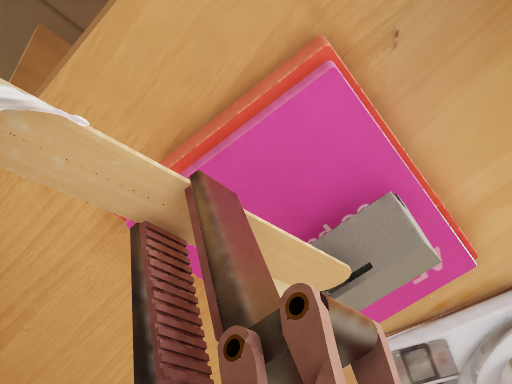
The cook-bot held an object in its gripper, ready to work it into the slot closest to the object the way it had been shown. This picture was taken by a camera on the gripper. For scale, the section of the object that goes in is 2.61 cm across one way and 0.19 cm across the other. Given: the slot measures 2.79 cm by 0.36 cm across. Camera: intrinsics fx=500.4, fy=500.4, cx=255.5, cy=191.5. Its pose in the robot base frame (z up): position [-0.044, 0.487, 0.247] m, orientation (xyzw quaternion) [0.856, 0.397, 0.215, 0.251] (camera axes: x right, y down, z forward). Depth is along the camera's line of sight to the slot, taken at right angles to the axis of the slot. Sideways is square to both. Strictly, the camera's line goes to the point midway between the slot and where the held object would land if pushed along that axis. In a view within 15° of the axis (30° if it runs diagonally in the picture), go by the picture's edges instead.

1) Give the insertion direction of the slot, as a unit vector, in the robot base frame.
[0.95, 0.00, -0.31]
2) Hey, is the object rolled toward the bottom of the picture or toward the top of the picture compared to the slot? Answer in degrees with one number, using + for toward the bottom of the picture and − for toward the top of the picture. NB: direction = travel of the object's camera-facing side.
7.1
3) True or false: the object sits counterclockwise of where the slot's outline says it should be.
False.
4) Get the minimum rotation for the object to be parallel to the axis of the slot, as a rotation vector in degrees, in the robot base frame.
[-1, 4, -5]
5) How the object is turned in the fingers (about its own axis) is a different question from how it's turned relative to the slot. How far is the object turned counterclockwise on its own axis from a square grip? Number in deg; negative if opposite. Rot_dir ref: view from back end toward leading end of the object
-6.3
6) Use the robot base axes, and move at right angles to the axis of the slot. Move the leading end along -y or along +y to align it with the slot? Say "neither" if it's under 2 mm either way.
+y
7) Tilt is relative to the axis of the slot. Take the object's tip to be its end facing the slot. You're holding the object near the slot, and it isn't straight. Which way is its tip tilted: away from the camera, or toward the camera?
toward
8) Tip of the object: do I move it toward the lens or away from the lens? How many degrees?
Away from the lens, 5.8°
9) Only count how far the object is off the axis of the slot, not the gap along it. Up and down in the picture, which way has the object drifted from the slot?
Down
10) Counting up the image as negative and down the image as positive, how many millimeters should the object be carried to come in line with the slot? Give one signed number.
-5 mm
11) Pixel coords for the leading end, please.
x=337, y=284
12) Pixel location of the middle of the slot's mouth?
x=348, y=278
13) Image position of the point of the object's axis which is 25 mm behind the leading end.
x=311, y=271
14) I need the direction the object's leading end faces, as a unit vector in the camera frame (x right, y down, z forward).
[0.60, 0.36, 0.72]
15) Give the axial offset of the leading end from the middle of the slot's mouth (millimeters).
9
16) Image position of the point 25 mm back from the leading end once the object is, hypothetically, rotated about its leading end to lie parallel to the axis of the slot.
x=316, y=272
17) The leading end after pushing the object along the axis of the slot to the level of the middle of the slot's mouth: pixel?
x=344, y=287
